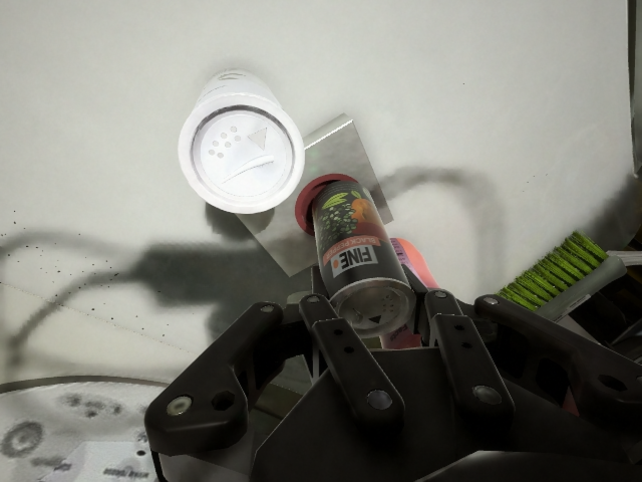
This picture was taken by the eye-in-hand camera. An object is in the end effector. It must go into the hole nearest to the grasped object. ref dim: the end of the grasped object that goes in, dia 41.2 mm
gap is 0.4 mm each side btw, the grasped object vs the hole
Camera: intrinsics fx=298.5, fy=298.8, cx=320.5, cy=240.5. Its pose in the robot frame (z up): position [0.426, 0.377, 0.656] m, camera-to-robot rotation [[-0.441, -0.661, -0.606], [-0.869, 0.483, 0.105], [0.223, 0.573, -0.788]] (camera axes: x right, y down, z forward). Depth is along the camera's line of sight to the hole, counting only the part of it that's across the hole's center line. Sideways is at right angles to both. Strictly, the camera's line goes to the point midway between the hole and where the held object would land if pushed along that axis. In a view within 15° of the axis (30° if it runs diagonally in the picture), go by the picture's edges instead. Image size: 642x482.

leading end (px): (342, 207)
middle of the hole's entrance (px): (331, 208)
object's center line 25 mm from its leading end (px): (348, 229)
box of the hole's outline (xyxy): [301, 179, 359, 233]
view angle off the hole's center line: 33 deg
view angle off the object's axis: 34 deg
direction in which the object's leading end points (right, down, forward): [-0.09, -0.63, 0.77]
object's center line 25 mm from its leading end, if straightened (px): (353, 227)
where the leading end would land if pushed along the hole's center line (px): (340, 204)

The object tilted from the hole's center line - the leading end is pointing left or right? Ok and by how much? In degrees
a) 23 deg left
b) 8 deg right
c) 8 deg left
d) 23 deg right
b

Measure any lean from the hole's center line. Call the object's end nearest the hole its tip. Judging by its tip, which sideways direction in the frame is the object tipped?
Right

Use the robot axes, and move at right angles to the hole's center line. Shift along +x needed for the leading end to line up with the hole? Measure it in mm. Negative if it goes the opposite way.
1

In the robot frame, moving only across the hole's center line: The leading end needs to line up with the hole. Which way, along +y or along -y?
+y

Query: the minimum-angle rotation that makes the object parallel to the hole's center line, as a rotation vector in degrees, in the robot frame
[8, 0, 0]

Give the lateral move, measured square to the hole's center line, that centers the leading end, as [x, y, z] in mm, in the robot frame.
[1.1, 6.8, 0.0]
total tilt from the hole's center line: 8 deg
